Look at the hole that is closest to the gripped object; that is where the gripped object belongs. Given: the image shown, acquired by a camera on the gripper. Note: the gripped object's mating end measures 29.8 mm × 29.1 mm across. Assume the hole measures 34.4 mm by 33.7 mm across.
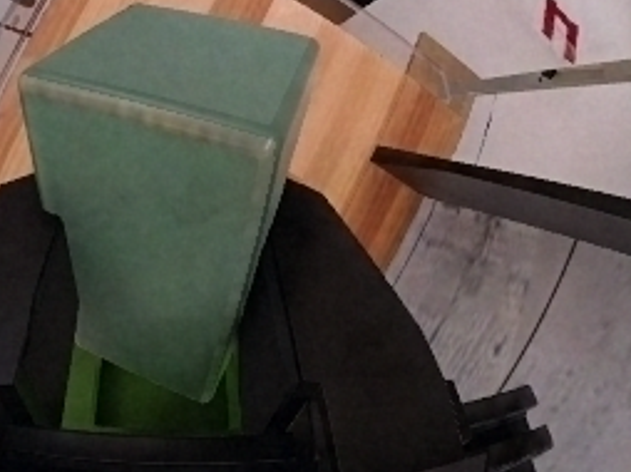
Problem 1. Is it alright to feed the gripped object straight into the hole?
No. Swing the gripped object's rear end 2.8° further from the camera, pivoting on its leading end. Twist it 25.3° anticlockwise, as seen from its rear end. Then push it straight in.
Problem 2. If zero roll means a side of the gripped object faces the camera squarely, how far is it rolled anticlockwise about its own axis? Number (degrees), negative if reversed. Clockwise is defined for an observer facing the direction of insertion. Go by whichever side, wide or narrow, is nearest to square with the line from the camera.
-21.5
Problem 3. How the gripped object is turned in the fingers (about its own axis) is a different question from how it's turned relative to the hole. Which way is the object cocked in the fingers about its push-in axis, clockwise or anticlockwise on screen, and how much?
clockwise, 24.7°
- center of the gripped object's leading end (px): (169, 324)
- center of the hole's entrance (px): (165, 366)
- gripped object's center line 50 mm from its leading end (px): (183, 125)
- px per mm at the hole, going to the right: 4.0
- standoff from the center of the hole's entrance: 19.4 mm
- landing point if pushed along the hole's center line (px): (164, 366)
